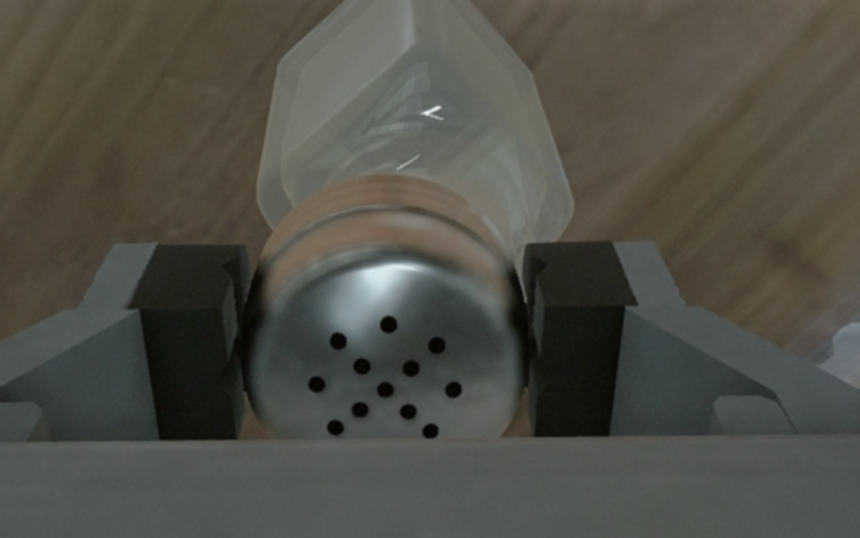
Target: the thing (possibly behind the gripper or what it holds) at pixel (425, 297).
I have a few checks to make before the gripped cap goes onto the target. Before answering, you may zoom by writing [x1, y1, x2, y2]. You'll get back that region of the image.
[130, 18, 650, 538]
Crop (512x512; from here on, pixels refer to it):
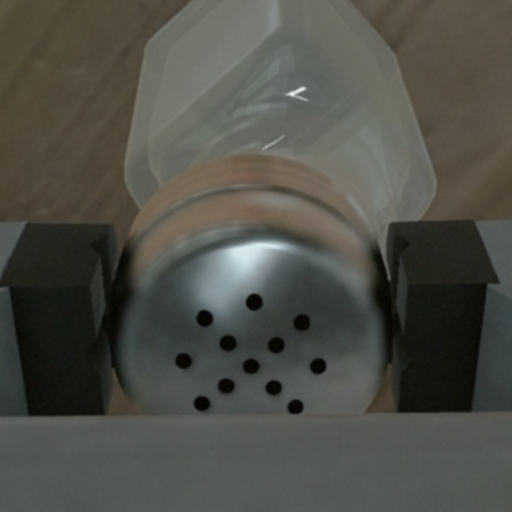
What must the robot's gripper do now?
Tilt the gripped cap's rear end 6.9° away from the camera, pivoting on its leading end. Shift the gripped cap 4.8 mm right and 0.7 mm away from the camera. Then push it straight on.
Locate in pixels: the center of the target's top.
(290, 275)
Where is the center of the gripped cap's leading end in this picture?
(252, 280)
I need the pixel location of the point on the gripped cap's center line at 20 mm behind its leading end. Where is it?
(251, 355)
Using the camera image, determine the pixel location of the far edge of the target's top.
(294, 372)
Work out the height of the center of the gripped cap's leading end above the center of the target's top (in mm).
2.0 mm
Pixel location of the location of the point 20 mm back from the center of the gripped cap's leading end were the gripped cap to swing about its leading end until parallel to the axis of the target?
(253, 374)
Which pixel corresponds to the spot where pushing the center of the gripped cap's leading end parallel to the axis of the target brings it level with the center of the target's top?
(252, 271)
